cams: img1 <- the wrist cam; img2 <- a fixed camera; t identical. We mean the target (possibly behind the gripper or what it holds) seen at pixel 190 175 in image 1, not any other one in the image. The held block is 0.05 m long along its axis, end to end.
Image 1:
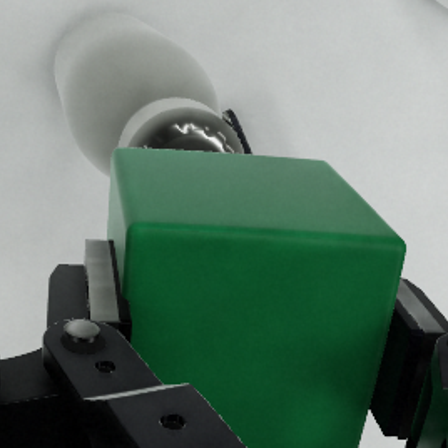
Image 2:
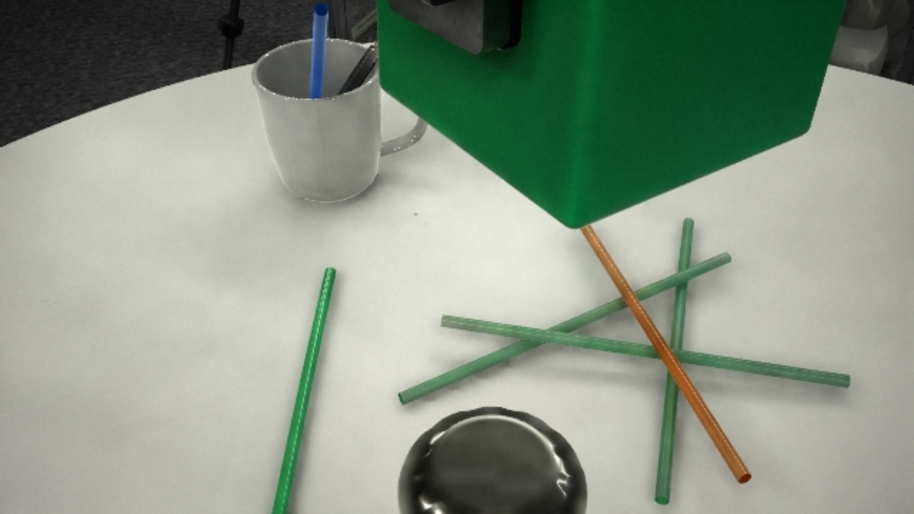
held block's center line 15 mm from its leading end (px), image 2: x=597, y=24
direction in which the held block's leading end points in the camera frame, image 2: [-0.02, 0.80, 0.60]
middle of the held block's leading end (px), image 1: x=211, y=254
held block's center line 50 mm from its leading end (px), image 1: x=255, y=364
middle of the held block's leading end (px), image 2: x=586, y=113
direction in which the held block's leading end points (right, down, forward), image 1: [0.01, -0.50, 0.87]
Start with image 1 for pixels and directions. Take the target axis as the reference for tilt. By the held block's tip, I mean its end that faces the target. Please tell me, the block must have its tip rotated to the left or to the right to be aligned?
To the left.
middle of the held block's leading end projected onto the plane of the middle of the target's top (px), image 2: x=553, y=451
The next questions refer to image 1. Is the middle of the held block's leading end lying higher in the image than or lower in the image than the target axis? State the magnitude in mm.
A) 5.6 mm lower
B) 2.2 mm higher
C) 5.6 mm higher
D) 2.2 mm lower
C
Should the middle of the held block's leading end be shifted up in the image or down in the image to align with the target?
down
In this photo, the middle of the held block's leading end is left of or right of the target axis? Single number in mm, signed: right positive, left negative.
-12.9
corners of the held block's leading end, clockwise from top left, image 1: x=111, y=145, x=328, y=158, x=295, y=351, x=100, y=345
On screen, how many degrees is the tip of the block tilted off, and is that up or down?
2°, up
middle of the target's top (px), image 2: x=492, y=463
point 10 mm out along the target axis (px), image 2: x=493, y=434
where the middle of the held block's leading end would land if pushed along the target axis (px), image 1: x=153, y=158
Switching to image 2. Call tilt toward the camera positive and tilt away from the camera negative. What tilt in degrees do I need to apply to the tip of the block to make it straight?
-3°
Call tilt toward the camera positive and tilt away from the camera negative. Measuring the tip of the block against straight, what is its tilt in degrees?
+3°
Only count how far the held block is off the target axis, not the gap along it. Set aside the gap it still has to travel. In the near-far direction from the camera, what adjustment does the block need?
Move it nearer the camera.
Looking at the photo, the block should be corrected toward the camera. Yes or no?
Yes
